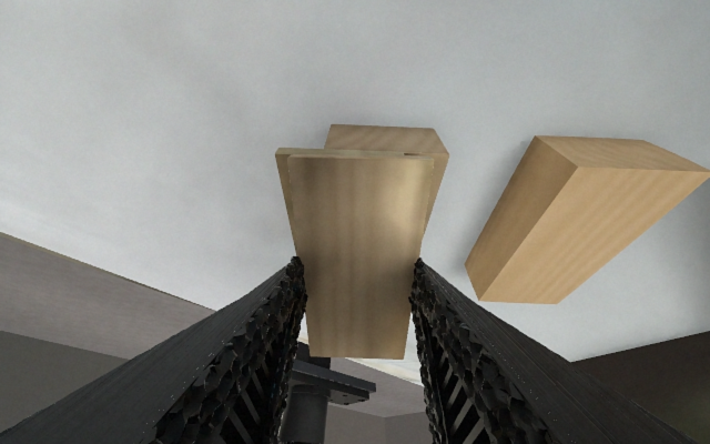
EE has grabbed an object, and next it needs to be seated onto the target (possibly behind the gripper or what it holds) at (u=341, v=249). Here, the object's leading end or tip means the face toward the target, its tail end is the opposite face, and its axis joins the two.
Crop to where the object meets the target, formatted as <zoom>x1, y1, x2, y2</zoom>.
<zoom>180, 0, 550, 370</zoom>
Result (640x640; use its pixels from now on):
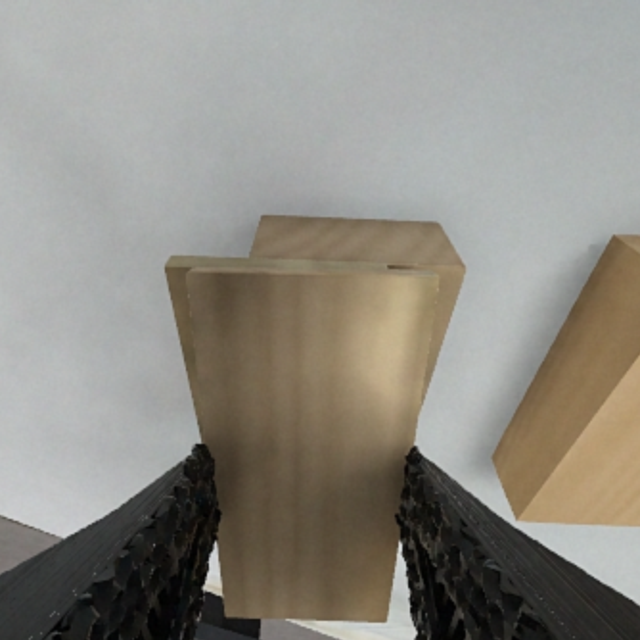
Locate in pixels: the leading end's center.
(308, 470)
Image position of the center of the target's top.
(279, 431)
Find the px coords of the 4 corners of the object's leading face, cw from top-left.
(193, 266), (433, 269), (384, 605), (228, 599)
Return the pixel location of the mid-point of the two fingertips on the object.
(308, 467)
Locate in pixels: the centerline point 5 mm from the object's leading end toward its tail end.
(308, 483)
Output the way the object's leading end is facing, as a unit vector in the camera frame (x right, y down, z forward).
[0.03, -0.43, 0.90]
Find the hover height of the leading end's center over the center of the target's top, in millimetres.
15.9 mm
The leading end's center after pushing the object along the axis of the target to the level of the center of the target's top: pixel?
(309, 423)
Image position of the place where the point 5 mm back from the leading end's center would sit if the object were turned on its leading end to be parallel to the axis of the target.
(308, 487)
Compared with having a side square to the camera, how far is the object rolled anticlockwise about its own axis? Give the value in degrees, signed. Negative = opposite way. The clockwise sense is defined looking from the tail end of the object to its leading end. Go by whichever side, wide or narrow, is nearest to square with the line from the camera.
+1
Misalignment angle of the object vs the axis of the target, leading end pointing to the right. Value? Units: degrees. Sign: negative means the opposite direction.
+1
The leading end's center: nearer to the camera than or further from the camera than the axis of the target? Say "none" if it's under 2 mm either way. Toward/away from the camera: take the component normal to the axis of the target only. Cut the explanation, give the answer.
Nearer
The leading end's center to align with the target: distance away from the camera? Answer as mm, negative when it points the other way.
+4.2
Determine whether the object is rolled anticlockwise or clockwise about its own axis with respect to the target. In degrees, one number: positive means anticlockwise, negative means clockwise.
+2
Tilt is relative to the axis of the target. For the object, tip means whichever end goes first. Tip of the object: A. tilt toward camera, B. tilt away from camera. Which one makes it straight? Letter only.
A
